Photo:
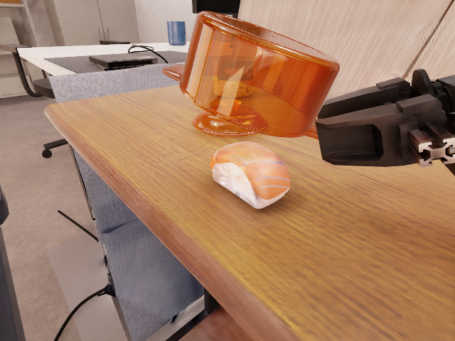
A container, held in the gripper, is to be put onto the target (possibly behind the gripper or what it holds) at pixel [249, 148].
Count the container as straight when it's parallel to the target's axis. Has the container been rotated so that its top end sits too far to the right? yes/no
yes
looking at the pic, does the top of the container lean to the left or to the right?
right
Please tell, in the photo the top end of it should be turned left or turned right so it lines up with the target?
left
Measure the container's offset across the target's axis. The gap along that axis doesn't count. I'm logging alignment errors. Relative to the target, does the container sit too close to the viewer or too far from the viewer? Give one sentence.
It sits too far from the viewer.
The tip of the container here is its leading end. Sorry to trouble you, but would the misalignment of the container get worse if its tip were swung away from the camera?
Yes
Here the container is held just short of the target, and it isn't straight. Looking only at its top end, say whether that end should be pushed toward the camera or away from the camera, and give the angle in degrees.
Away from the camera, 3°
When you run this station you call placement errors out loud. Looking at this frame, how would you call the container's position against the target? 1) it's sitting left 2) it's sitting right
1
